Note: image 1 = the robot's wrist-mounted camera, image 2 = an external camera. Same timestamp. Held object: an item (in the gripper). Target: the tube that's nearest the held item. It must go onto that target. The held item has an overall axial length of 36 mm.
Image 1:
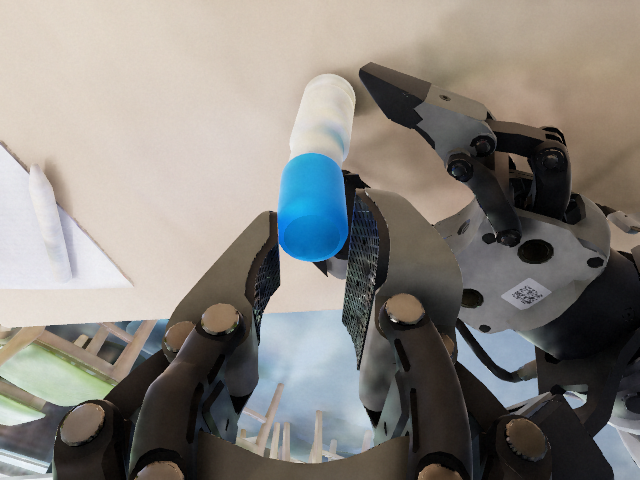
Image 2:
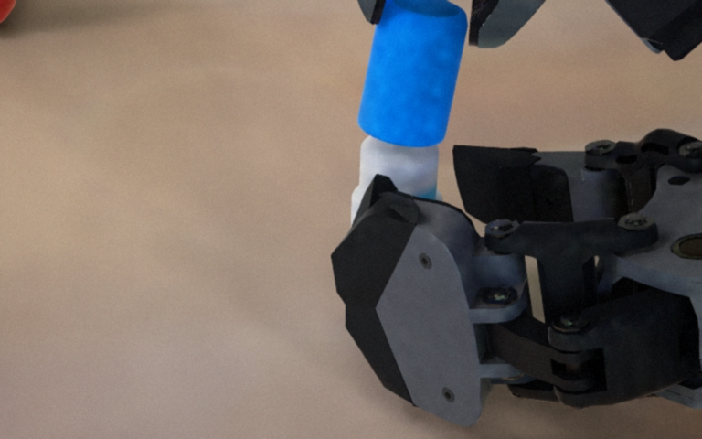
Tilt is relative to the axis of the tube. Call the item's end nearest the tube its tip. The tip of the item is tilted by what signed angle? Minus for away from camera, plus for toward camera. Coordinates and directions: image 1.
-9.7°
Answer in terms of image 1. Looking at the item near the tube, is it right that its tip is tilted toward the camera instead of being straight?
No
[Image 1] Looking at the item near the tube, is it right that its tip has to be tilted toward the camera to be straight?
Yes
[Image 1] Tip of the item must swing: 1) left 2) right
2
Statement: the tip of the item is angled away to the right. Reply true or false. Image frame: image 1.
false
